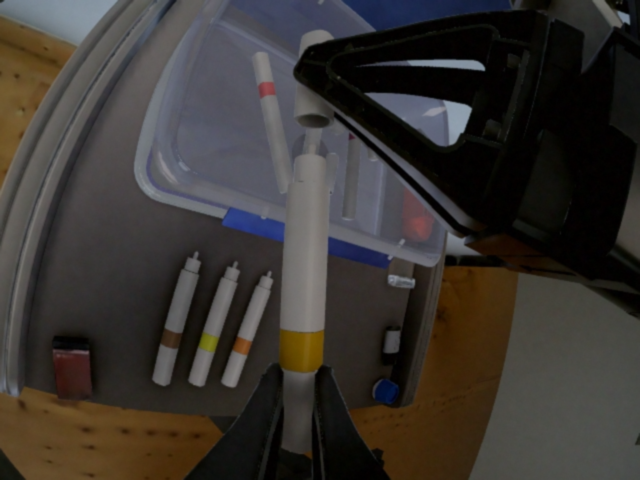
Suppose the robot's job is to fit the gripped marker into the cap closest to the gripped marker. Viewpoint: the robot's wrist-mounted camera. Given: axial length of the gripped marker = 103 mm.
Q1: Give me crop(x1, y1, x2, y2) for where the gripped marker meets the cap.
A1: crop(220, 80, 420, 280)
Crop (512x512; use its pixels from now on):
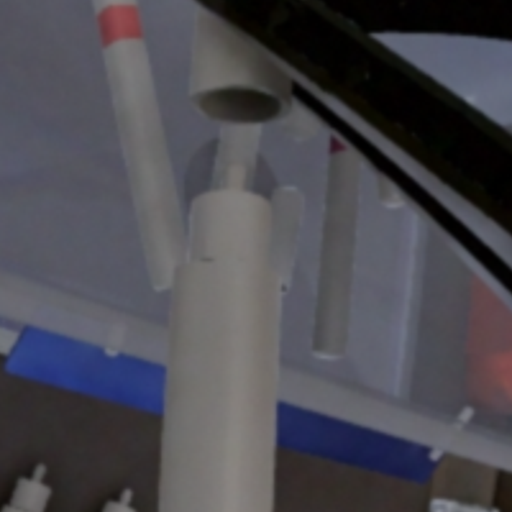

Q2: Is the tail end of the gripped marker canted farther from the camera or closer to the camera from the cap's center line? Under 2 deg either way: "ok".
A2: closer

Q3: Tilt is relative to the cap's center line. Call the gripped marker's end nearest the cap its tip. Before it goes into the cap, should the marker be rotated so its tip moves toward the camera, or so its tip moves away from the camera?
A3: It should be rotated so its tip moves toward the camera.

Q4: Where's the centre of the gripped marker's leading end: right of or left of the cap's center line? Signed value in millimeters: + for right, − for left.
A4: -0.4

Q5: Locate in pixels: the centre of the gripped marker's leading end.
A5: [233, 161]

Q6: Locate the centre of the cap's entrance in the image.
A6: [240, 105]

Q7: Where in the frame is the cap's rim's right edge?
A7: [282, 108]

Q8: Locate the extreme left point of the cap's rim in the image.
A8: [198, 104]

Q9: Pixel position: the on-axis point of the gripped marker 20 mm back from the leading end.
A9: [225, 308]

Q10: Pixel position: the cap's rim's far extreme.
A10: [239, 121]

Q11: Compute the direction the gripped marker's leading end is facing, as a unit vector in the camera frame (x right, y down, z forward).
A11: [0.04, -0.99, 0.12]

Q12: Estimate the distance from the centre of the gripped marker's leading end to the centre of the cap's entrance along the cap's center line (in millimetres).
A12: 8.0

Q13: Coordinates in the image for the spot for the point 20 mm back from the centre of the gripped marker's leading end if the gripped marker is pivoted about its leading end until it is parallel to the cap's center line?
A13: [226, 310]

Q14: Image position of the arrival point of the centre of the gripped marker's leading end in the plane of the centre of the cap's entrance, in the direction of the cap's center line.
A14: [236, 106]
